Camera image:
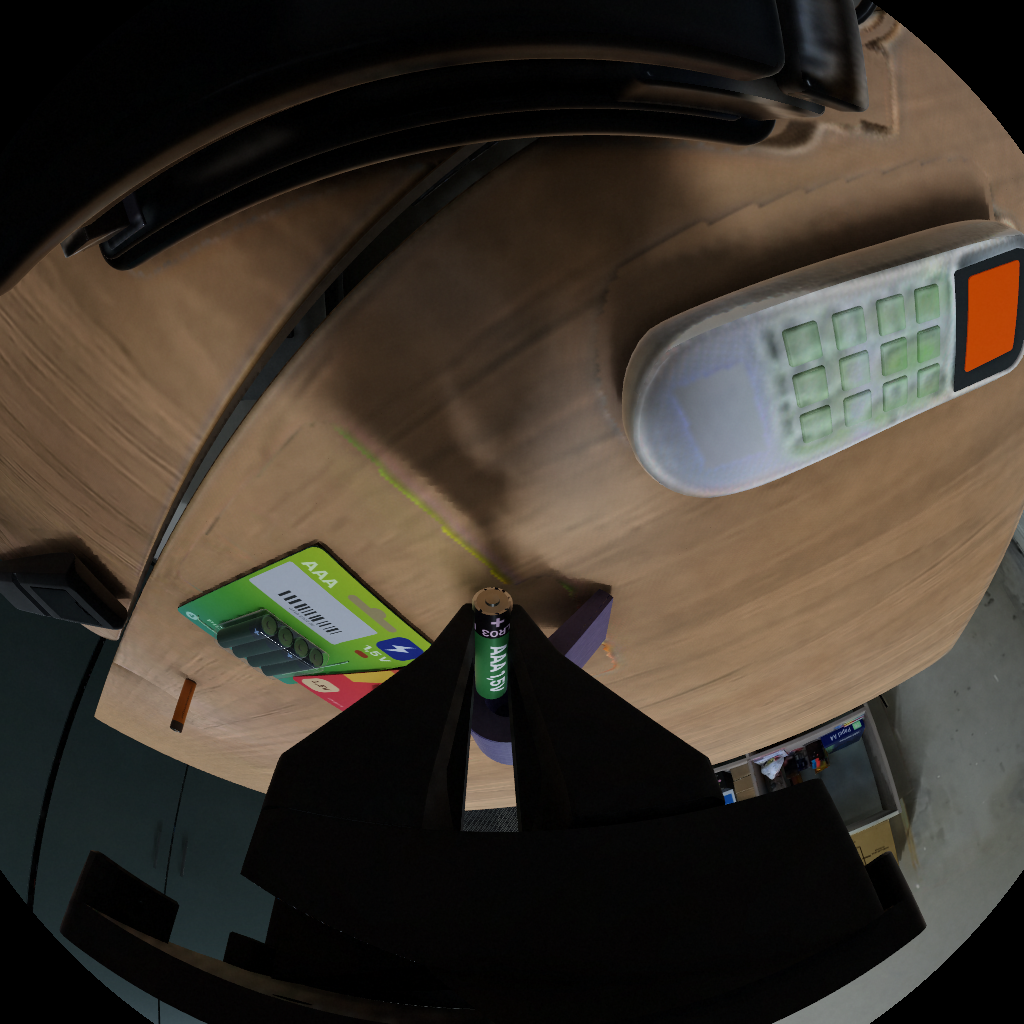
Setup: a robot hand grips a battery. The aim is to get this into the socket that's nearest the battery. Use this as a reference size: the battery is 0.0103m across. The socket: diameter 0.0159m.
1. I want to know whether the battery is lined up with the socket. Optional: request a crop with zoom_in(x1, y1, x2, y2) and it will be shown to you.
zoom_in(430, 620, 550, 740)
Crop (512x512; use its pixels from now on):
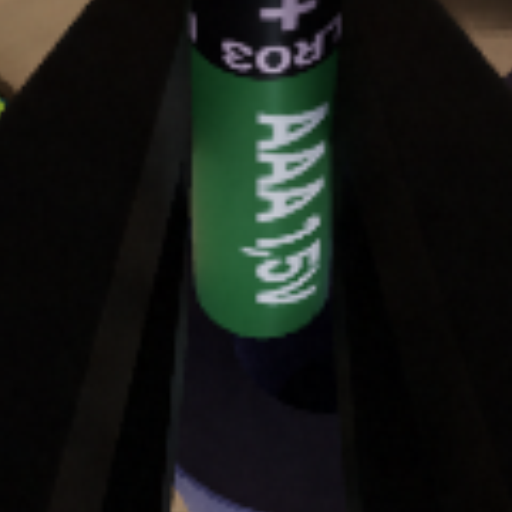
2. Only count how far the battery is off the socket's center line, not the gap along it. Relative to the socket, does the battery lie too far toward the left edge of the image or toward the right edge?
It lies too far toward the left edge.
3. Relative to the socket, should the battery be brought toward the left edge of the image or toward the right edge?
It should be brought toward the right edge.
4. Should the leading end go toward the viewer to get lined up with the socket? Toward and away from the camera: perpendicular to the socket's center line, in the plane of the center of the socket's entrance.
yes
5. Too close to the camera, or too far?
Too far.
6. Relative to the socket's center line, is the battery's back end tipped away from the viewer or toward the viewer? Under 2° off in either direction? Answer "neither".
away
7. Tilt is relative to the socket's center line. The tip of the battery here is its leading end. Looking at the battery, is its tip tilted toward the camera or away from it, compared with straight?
toward
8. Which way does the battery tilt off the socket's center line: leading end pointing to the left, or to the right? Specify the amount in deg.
left, 8°
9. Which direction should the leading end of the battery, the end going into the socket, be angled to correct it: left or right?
right
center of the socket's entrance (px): (332, 319)
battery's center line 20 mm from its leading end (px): (263, 140)
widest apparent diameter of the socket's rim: 205 px
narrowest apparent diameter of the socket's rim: 183 px
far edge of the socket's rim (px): (308, 232)
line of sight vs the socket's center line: 22°
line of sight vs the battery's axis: 30°
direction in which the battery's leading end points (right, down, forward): [-0.04, 0.80, 0.60]
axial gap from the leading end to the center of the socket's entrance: 3.8 mm
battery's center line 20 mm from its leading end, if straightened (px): (226, 170)
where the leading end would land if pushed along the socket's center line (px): (267, 302)
